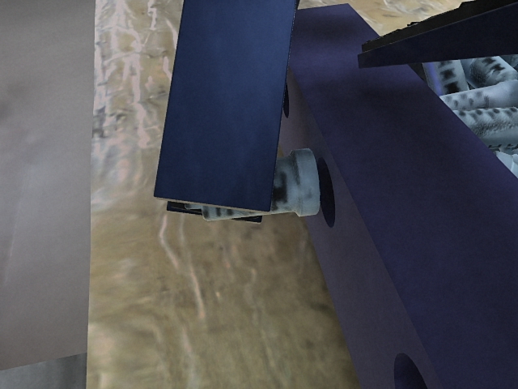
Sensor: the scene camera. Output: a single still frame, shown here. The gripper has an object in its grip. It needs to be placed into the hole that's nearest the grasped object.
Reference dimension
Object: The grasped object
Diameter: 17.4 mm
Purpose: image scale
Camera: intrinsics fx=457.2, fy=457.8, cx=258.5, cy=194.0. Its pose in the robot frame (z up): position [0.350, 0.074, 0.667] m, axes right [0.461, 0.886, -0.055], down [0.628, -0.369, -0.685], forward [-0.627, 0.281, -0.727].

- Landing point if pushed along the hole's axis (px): (323, 179)
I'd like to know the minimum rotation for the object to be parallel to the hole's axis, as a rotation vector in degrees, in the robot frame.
[1, 0, 2]
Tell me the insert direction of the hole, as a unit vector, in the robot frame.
[0.32, 0.95, 0.00]
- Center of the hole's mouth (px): (325, 192)
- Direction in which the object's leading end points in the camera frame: [0.99, -0.12, 0.06]
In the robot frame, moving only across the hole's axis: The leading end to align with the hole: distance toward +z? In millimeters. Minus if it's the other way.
-1.9
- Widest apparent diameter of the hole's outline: 72 px
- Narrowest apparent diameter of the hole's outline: 15 px
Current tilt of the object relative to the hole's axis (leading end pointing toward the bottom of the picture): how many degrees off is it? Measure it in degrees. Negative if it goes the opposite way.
+2
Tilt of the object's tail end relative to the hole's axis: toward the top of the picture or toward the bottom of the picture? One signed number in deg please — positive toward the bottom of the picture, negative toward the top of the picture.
-2
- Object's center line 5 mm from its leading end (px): (294, 183)
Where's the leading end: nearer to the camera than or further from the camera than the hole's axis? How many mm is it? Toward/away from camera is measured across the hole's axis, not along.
Further, 0.5 mm
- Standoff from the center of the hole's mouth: 2.7 mm
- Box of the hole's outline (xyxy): [316, 156, 335, 228]
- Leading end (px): (313, 181)
